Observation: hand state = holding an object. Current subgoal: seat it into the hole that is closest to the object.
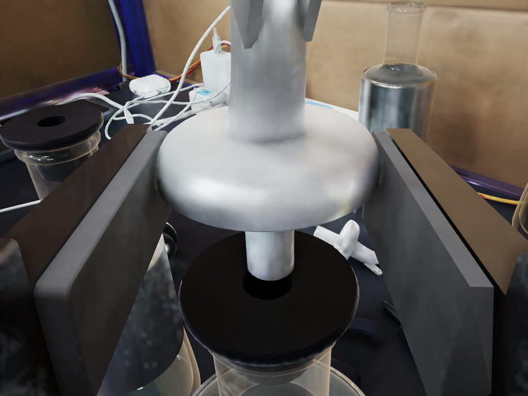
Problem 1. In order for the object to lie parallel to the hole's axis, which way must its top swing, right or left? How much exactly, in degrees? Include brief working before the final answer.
Bottom at (270, 267)
30 mm back along its center line: (266, 106)
If it were straight, that would be at (262, 111)
The difference has a component of 3.8 px right
At about 6.78 px/mm, that's 3.8 / 6.78 = 0.6 mm
Its top leans asin(0.6 / 30) = 1° that way, so its bottom points left
=> Left, 1°
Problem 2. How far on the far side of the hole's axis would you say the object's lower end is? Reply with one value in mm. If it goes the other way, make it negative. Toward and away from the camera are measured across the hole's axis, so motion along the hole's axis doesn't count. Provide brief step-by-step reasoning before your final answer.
Bottom at (270, 267), hole at (268, 281)
Gap along the axis ≈ 3.3 mm
Pushed straight in, it lands at (271, 280)
Its miss has a component of 0.5 px farther from the camera
Scale that way ≈ 3.77 px/mm
Offset = 0.5 / 3.77 = 0.1 mm
=> 0.1
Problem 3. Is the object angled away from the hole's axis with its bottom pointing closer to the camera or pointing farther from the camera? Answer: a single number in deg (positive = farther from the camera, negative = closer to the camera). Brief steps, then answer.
Bottom at (270, 267)
30 mm back along its center line: (266, 106)
If it were straight, that would be at (262, 111)
The difference has a component of 5.5 px farther from the camera
At about 2.58 px/mm, that's 5.5 / 2.58 = 2.1 mm
Its top leans asin(2.1 / 30) = 4° that way, so its bottom points closer to the camera
=> -4
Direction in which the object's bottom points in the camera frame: [0.03, 0.87, 0.48]
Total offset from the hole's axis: 0.7 mm
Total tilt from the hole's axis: 4°
